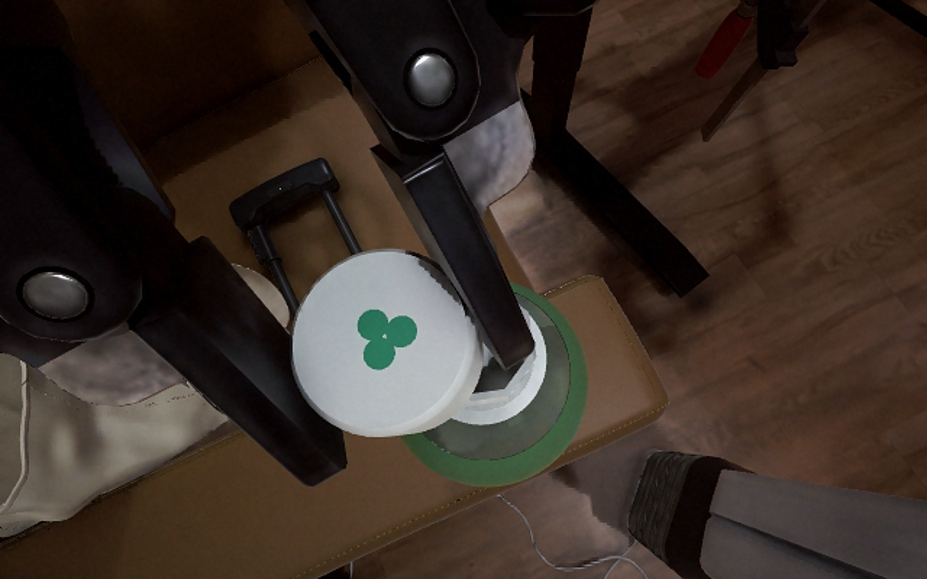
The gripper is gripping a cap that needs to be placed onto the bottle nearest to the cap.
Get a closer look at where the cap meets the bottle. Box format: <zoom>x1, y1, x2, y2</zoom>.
<zoom>200, 179, 600, 579</zoom>
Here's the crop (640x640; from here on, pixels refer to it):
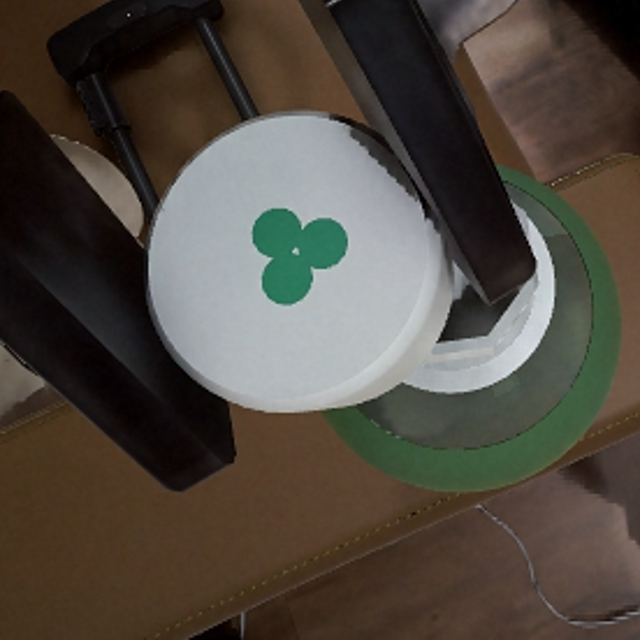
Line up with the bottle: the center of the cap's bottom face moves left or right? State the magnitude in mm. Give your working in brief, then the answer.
Leading end at (330, 278), bottle at (443, 260)
Gap along the axis ≈ 4.6 mm
Pushed straight on, it lands at (338, 283)
Its miss has a component of 105.2 px left
Scale that way ≈ 7.79 px/mm
Offset = 105.2 / 7.79 = 13.5 mm
Answer: Right, 13.5 mm
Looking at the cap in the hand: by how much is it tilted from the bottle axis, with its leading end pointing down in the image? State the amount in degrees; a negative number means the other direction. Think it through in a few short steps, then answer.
Leading end at (330, 278)
10 mm back along its center line: (309, 264)
If it were straight, that would be at (311, 263)
The difference has a component of 1.1 px down in the image
At about 9.19 px/mm, that's 1.1 / 9.19 = 0.1 mm
Its back end leans asin(0.1 / 10) = 1° that way, so its leading end points up in the image
Answer: -1
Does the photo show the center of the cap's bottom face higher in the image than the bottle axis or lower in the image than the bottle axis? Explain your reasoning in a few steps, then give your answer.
Leading end at (330, 278), bottle at (443, 260)
Gap along the axis ≈ 4.6 mm
Pushed straight on, it lands at (338, 283)
Its miss has a component of 22.3 px down in the image
Scale that way ≈ 7.81 px/mm
Offset = 22.3 / 7.81 = 2.9 mm
Answer: Lower
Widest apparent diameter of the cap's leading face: 252 px
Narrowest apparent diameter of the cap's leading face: 238 px
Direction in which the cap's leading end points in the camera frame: [0.10, 0.28, 0.95]
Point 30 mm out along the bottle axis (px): (424, 197)
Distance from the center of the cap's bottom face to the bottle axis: 13.8 mm
